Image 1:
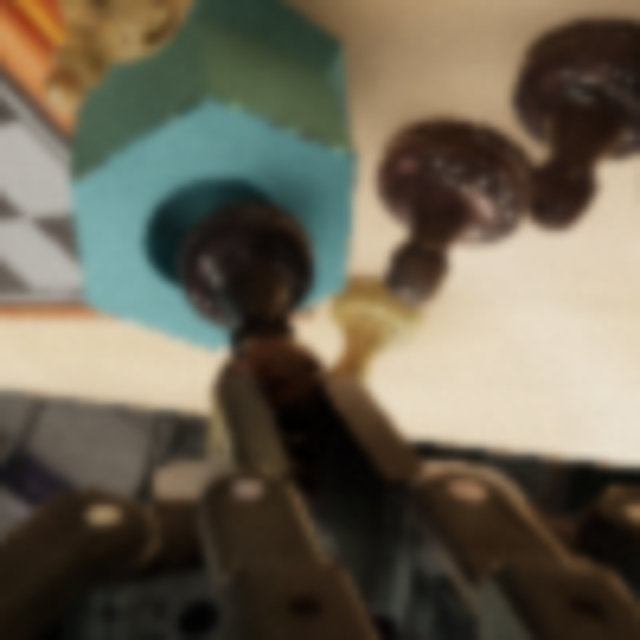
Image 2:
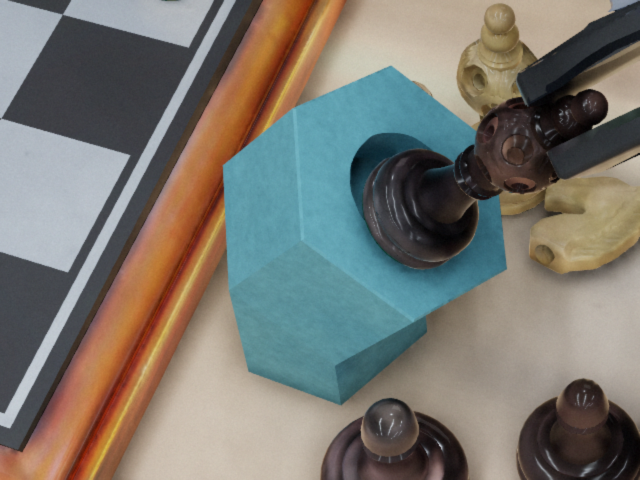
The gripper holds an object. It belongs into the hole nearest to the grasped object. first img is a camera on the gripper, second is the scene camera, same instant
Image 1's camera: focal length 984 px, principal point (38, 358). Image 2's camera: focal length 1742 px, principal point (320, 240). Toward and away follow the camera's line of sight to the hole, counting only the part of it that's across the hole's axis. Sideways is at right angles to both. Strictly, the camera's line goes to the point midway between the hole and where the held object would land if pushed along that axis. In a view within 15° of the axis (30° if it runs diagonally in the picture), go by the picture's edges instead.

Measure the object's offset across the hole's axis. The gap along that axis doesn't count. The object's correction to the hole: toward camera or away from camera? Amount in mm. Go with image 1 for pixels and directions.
Toward camera, 4.3 mm.
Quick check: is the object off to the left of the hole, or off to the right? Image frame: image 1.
It's off to the right.
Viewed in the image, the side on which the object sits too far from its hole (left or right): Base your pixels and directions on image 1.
Right
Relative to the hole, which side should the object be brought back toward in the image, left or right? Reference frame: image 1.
Left
